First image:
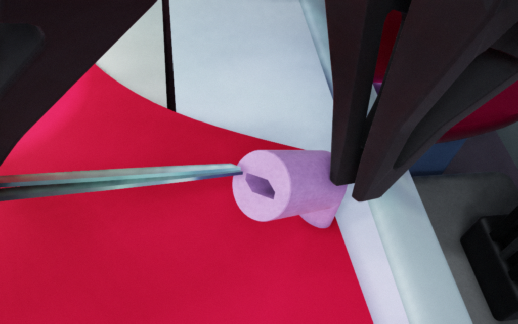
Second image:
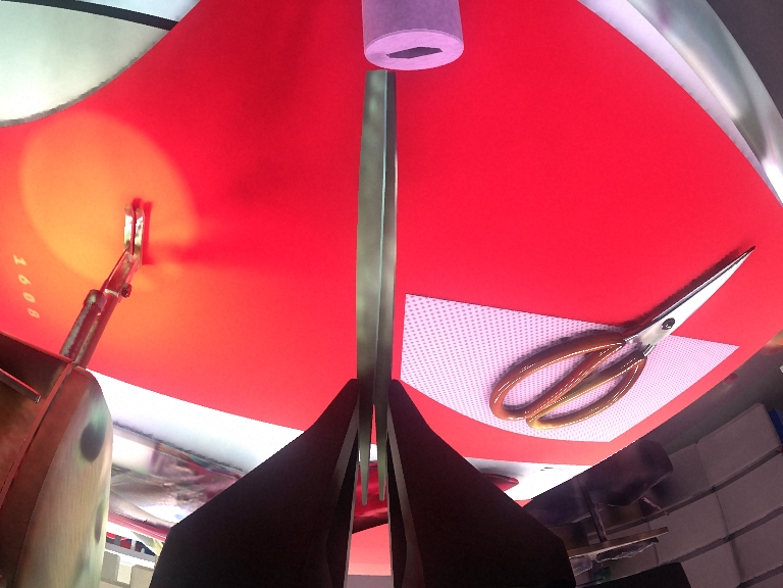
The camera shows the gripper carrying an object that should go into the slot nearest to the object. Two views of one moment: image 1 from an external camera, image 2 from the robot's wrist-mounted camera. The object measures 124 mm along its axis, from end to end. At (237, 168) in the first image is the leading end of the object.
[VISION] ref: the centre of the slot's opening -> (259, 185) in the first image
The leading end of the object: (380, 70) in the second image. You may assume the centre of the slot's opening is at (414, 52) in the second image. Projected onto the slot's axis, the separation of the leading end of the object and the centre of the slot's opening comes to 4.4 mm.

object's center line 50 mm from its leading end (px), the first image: (88, 180)
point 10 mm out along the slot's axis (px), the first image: (240, 187)
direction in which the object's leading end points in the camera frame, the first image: [0.69, -0.05, 0.72]
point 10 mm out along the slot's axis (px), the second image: (417, 91)
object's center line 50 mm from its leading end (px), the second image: (375, 282)
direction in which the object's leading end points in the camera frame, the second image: [0.03, -0.96, -0.29]
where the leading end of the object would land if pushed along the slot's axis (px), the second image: (379, 53)
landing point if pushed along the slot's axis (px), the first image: (245, 168)
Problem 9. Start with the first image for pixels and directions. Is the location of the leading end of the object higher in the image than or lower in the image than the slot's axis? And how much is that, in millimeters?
higher, 6.0 mm
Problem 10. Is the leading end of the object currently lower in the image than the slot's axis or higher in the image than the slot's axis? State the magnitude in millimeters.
higher, 6.0 mm
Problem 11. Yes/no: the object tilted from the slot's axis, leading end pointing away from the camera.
no
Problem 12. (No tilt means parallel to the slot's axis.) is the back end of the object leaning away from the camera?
yes
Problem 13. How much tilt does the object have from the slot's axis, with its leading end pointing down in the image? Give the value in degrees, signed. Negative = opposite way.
-1
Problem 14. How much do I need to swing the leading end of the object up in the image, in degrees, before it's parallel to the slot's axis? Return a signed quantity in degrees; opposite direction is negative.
-1
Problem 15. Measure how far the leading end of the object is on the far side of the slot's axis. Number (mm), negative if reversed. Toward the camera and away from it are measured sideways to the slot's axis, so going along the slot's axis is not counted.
+5.3
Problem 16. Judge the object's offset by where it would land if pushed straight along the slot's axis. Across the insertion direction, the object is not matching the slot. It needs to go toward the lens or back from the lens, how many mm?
Toward the lens, 5.3 mm.
